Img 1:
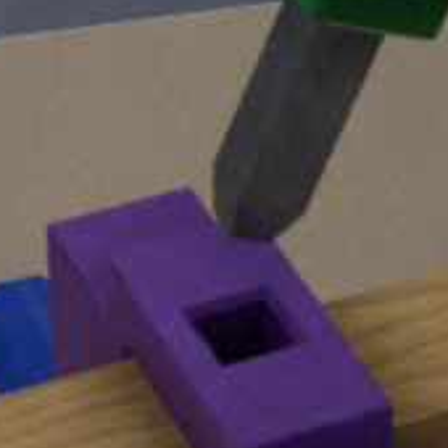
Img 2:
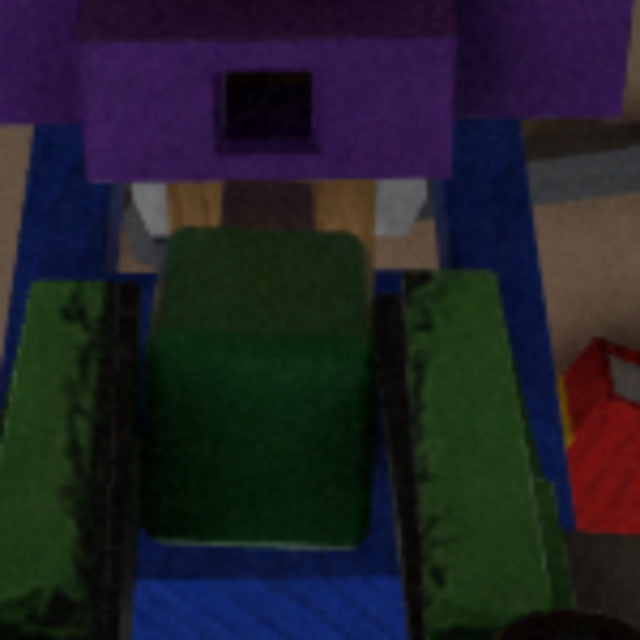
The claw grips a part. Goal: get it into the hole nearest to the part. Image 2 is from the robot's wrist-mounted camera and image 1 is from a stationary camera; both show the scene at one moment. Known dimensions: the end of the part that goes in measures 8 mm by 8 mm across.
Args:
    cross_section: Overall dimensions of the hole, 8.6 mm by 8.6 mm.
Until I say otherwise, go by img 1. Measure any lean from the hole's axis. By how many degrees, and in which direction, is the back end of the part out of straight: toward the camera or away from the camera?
10.0°, away from the camera

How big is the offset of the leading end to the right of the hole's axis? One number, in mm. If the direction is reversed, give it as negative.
0

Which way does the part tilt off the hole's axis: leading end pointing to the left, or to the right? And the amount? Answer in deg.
left, 21.8°

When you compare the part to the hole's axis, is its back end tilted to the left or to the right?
right

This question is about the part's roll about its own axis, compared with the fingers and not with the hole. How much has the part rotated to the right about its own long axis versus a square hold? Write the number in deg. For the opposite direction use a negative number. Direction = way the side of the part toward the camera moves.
-2.1

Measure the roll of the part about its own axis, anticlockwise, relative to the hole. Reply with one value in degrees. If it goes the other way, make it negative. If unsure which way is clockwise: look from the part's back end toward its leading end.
-3.1
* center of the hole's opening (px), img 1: (244, 325)
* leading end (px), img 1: (241, 229)
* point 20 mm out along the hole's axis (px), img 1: (243, 174)
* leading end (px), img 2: (267, 205)
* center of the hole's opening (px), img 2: (267, 112)
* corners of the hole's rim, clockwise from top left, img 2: (217, 75), (316, 73), (316, 148), (220, 149)
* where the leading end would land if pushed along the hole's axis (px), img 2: (267, 114)
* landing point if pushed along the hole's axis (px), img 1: (242, 326)
